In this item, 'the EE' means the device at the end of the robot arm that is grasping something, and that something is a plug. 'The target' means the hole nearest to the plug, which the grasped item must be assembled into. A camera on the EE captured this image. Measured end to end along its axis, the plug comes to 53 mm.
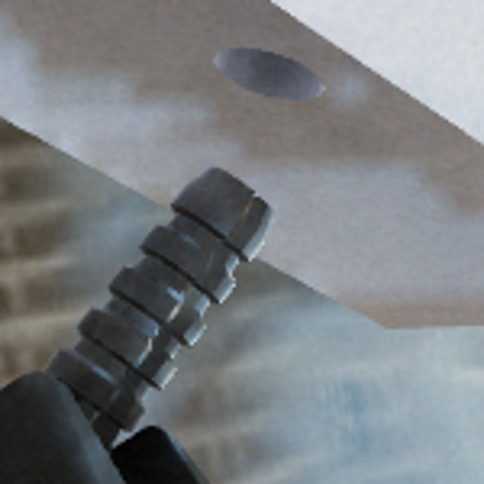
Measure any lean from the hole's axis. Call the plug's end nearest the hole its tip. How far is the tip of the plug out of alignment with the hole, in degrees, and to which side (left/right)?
20 degrees, right

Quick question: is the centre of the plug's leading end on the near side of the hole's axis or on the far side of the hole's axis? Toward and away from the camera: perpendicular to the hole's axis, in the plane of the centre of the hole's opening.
Far side

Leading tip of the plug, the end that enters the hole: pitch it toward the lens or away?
Away

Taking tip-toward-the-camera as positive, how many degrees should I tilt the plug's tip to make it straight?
-8 degrees

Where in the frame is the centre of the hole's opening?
(269, 74)

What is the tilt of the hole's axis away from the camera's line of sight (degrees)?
68

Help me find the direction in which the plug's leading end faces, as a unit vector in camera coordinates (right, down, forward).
[0.58, -0.80, 0.14]

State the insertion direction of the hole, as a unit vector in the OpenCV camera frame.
[0.25, -0.93, 0.27]

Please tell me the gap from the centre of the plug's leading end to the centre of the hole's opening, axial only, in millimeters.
9.9

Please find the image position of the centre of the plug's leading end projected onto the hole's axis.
(240, 175)

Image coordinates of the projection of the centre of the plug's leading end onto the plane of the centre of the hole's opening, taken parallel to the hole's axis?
(271, 88)
